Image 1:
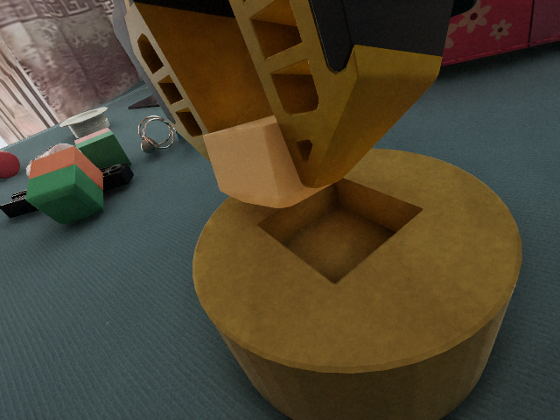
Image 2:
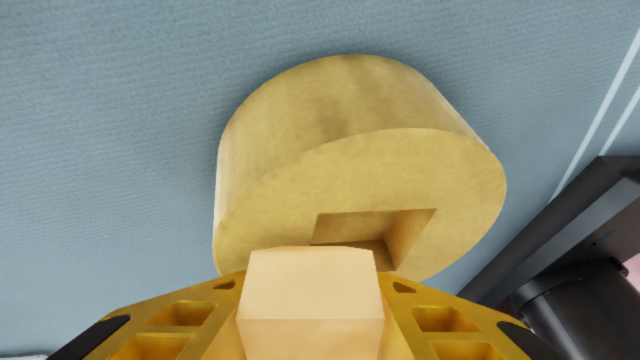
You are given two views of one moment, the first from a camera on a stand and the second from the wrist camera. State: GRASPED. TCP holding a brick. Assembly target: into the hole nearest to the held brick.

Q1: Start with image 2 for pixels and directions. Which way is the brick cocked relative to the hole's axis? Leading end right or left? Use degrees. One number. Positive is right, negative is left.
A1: 8
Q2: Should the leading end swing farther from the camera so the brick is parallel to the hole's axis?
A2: no
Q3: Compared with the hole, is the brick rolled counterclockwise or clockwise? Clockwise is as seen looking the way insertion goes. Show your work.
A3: Across its leading end, its midline runs from (268, 274) to (357, 274)
Matched to the hole, that would run from (268, 270) to (356, 278)
So it's rolled about 9° counterclockwise
=> counterclockwise
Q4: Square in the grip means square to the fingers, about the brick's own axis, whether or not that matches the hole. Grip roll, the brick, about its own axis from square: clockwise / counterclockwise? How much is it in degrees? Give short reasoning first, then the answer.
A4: Across its leading end, its midline runs from (268, 274) to (357, 274)
Square in the fingers, that would run from (268, 274) to (357, 274)
So it's rolled about 0°
=> 0°
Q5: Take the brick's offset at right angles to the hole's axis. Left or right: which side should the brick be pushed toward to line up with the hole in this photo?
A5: right
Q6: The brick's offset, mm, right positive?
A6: -17.7 mm
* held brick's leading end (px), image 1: (287, 191)
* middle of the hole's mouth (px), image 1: (334, 217)
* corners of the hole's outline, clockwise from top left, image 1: (255, 224), (333, 174), (424, 208), (334, 284)
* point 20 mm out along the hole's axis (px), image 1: (325, 161)
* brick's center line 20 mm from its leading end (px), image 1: (273, 132)
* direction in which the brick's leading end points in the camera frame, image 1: [0.22, 0.91, 0.35]
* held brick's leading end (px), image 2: (313, 274)
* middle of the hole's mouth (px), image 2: (363, 247)
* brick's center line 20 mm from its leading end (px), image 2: (312, 338)
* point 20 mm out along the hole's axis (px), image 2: (384, 307)
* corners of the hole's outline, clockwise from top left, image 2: (317, 213), (437, 208), (396, 270), (300, 280)
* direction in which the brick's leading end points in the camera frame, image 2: [0.00, -0.58, 0.82]
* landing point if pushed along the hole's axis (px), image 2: (310, 258)
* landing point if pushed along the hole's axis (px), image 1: (290, 204)
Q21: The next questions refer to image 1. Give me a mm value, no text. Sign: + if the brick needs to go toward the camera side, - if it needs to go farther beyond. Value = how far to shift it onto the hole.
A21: 12.0
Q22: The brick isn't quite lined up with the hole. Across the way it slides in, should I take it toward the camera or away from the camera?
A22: toward
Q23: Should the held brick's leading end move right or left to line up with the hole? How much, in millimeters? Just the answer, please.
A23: right, 13.2 mm
